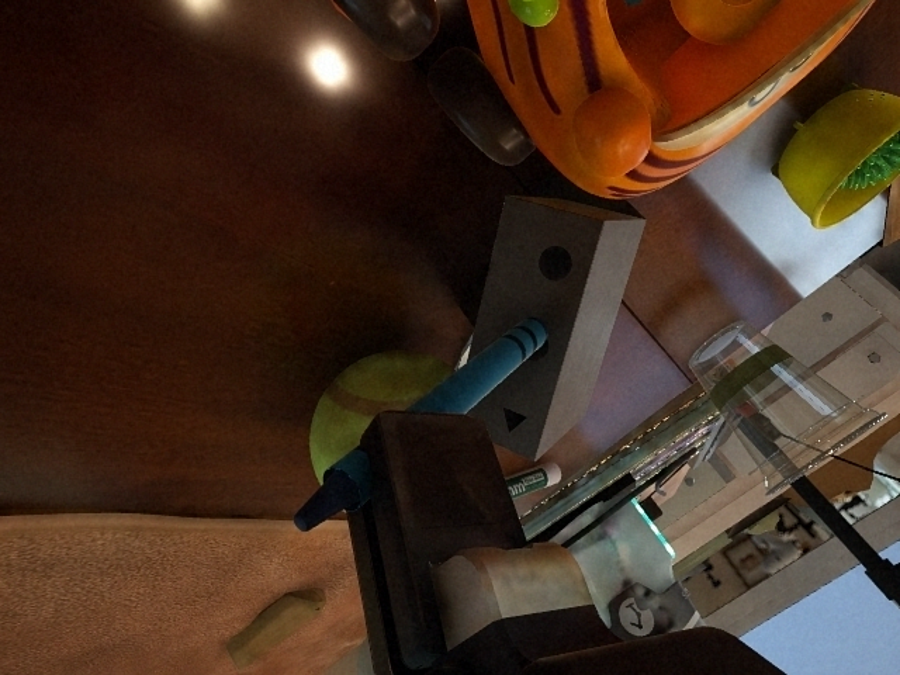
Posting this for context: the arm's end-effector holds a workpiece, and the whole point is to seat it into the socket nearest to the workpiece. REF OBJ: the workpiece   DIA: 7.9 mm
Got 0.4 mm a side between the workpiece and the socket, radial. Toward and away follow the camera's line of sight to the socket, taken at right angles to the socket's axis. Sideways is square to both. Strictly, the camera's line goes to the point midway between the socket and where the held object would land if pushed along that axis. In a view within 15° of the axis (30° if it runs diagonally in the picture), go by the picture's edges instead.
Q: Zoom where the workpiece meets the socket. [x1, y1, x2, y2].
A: [470, 280, 620, 430]
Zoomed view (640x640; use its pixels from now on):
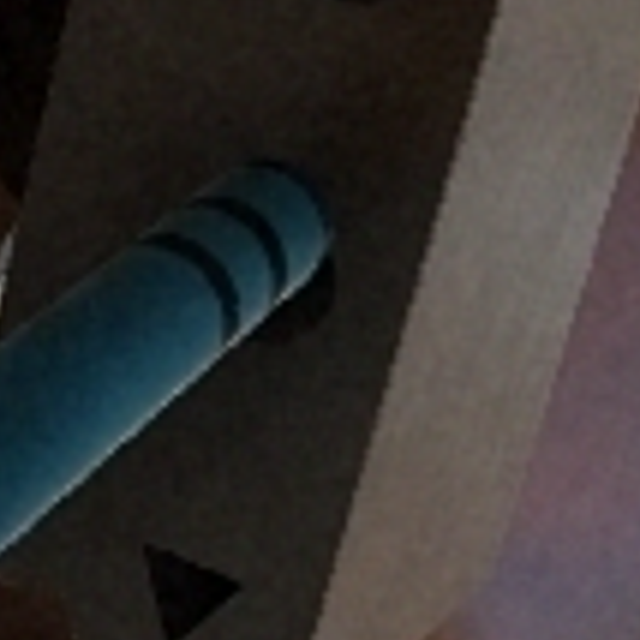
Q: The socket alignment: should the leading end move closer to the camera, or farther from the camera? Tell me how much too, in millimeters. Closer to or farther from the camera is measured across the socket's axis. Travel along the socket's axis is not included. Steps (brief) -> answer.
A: Leading end at (275, 217), socket at (269, 275)
Gap along the axis ≈ 3.5 mm
Pushed straight in, it lands at (297, 207)
Its miss has a component of 54.1 px closer to the camera
Scale that way ≈ 15.11 px/mm
Offset = 54.1 / 15.11 = 3.6 mm
Answer: 3.6 mm farther
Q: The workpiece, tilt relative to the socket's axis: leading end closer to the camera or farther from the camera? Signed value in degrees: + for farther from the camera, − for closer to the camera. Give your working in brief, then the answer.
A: Leading end at (275, 217)
30 mm back along its center line: (28, 420)
If it were straight, that would be at (45, 317)
The difference has a component of 64.6 px farther from the camera
At about 17.35 px/mm, that's 64.6 / 17.35 = 3.7 mm
Its rear end leans asin(3.7 / 30) = 7° that way, so its leading end points closer to the camera
Answer: -7
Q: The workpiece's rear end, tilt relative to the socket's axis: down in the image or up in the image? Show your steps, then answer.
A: Leading end at (275, 217)
30 mm back along its center line: (28, 420)
If it were straight, that would be at (45, 317)
The difference has a component of 87.4 px down in the image
At about 20.17 px/mm, that's 87.4 / 20.17 = 4.3 mm
Its rear end leans asin(4.3 / 30) = 8° that way, so its leading end points up in the image
Answer: Down
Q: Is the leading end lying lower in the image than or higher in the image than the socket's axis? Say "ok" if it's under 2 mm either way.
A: Higher
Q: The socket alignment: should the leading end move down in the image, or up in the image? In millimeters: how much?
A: 3.1 mm down
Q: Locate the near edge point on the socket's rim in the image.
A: (329, 248)
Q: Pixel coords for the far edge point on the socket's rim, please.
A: (211, 302)
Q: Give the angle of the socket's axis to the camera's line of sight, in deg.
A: 25
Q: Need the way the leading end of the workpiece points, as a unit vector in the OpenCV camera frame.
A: [0.52, -0.35, 0.78]
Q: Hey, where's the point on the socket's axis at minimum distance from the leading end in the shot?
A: (247, 286)
